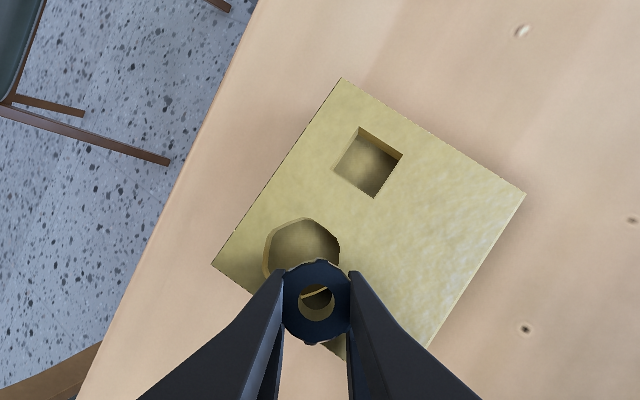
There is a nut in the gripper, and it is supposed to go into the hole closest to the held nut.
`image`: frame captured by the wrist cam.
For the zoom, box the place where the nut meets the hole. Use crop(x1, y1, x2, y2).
crop(210, 140, 470, 400)
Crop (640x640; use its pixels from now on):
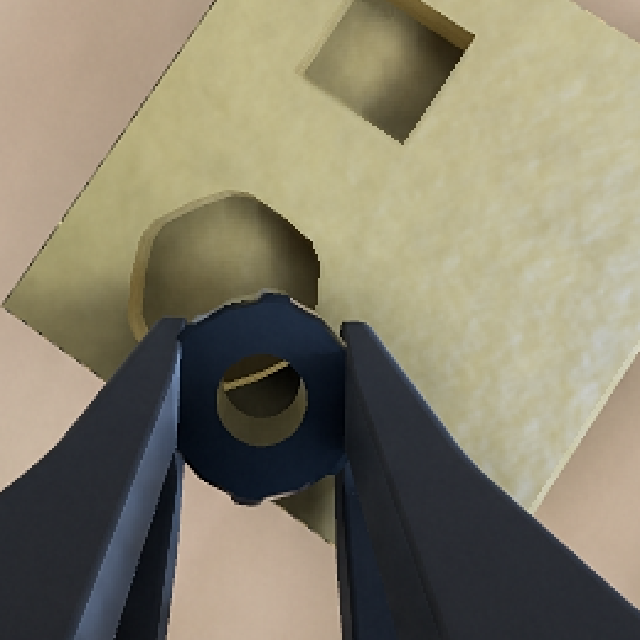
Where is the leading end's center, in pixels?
(261, 377)
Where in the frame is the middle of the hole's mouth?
(223, 289)
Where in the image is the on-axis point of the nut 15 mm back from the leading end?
(261, 398)
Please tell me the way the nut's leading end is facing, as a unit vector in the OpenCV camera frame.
[-0.01, 0.08, 1.00]
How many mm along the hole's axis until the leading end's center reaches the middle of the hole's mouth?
Unclear from nearly end-on: roughly 0 to 10 mm. A look from the side would settle it.
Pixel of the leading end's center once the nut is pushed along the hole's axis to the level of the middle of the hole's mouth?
(262, 376)
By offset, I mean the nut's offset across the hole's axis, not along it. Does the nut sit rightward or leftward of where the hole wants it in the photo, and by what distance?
Rightward, 5 mm
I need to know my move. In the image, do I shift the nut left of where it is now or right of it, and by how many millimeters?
Left of it, 5 mm
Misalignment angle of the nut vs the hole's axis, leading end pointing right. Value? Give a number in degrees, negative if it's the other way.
-4
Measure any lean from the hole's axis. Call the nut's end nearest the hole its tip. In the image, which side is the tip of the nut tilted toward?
Left
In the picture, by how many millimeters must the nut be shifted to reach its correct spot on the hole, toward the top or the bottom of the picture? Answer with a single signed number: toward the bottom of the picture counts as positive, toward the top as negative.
-10 mm
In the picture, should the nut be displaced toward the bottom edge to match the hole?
No
